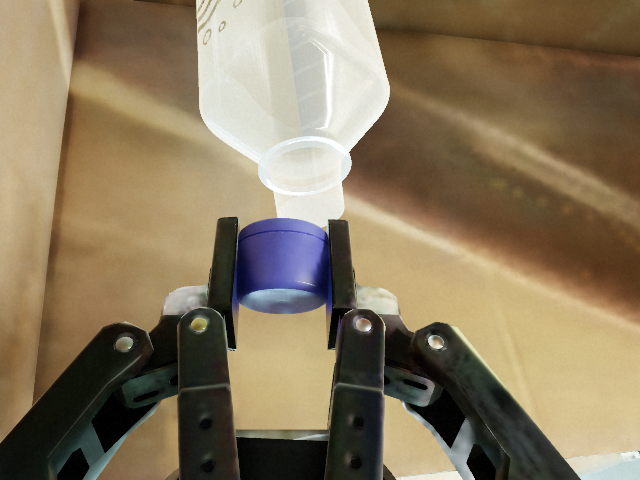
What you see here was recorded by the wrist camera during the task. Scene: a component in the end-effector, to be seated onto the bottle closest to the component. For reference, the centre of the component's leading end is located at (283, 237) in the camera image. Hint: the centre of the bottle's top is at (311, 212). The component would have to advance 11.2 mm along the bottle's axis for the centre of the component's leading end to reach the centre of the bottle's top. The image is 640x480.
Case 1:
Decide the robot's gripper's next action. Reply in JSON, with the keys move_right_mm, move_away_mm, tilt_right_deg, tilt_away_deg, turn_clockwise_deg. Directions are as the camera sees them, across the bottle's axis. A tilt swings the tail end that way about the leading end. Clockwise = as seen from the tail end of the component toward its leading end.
{"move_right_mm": 10.1, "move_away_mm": 5.2, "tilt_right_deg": 7, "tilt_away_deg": -5, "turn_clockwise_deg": 0}
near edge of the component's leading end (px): (279, 216)
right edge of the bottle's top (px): (345, 208)
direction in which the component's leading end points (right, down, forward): [-0.01, -0.91, 0.41]
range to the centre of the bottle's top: 18.9 cm
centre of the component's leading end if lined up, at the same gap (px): (315, 241)
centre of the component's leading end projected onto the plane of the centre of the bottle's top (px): (280, 207)
